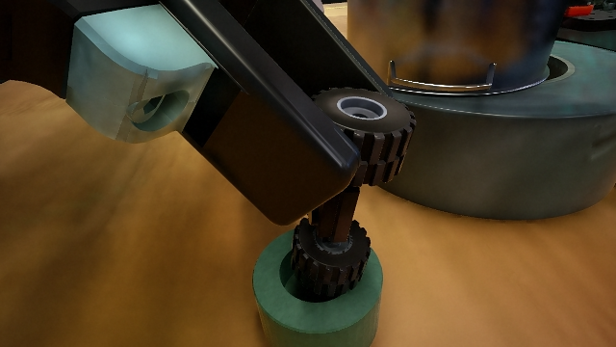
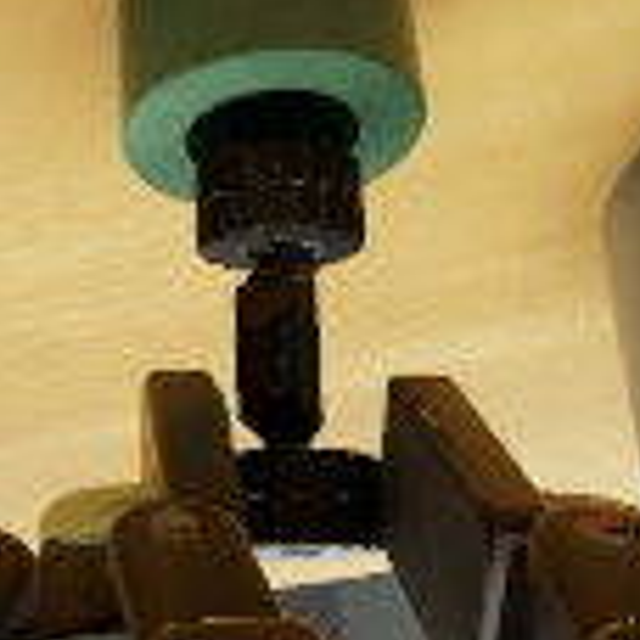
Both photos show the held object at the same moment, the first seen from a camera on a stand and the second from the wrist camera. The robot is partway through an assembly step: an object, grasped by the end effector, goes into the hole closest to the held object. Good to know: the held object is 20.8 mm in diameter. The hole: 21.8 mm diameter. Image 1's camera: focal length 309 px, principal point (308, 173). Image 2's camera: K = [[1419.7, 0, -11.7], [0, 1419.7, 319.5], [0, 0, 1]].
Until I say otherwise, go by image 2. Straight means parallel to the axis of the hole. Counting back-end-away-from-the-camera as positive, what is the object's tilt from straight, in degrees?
10.2 degrees

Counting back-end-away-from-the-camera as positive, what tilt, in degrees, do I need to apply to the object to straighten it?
-10.2 degrees

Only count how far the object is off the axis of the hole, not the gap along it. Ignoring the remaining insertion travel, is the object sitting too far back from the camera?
Yes.

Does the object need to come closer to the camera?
Yes.

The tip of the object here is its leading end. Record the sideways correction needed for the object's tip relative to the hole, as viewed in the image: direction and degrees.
Left, 2.2°
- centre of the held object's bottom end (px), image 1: (326, 263)
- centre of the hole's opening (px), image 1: (316, 268)
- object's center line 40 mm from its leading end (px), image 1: (353, 146)
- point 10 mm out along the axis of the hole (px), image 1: (314, 244)
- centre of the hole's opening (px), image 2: (271, 138)
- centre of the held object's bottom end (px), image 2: (276, 166)
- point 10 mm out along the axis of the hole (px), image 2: (277, 207)
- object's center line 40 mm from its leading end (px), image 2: (290, 481)
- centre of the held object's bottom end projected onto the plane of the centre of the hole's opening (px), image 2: (275, 150)
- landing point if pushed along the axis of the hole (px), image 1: (326, 269)
